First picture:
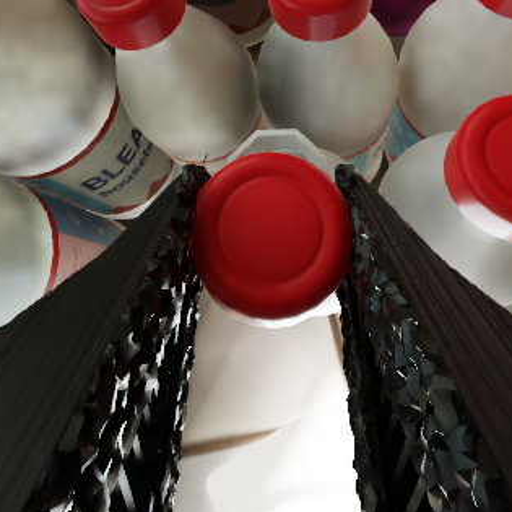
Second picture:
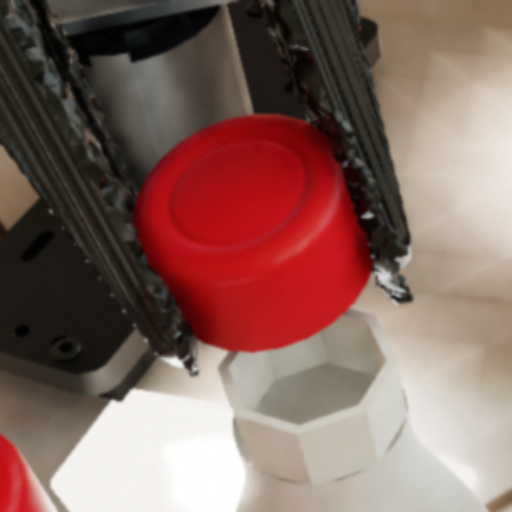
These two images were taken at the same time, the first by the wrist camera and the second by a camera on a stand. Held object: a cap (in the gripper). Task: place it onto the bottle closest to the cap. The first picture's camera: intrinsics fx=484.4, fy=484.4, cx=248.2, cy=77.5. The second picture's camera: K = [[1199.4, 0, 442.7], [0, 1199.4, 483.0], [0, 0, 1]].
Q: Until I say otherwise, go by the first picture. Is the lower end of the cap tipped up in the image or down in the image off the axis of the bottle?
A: Down
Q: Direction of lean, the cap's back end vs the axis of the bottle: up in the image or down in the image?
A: Up
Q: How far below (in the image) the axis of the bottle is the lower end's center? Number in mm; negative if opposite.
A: 14
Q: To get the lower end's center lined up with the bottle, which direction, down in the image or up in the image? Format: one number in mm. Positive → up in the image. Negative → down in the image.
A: 14
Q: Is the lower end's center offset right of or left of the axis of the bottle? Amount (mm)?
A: 1 mm left
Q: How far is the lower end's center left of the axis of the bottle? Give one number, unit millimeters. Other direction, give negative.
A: 1
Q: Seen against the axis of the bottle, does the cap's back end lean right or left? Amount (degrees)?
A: 8° right
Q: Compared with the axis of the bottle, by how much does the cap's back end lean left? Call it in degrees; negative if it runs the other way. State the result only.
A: -8
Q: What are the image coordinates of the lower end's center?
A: (270, 244)
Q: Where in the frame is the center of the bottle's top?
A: (275, 177)
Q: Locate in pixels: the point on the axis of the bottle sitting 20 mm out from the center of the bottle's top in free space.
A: (262, 150)
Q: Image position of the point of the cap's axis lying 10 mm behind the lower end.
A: (270, 232)
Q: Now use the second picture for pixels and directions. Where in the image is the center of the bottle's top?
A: (306, 363)
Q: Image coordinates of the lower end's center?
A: (271, 264)
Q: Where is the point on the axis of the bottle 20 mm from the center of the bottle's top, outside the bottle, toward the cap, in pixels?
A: (277, 248)
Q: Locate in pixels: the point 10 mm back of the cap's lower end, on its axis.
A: (246, 213)
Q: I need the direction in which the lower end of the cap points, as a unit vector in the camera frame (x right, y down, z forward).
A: [0.19, 0.50, 0.85]
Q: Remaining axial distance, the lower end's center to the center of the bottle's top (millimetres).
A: 6 mm
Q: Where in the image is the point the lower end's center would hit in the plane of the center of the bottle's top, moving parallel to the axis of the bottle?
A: (279, 294)
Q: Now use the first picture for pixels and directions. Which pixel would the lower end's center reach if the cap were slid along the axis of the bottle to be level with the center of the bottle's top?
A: (273, 247)
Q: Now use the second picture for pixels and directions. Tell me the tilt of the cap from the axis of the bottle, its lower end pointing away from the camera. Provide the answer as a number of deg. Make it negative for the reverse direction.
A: 5
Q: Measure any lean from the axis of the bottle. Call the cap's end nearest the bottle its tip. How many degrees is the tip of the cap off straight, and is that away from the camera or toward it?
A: 5°, away from the camera
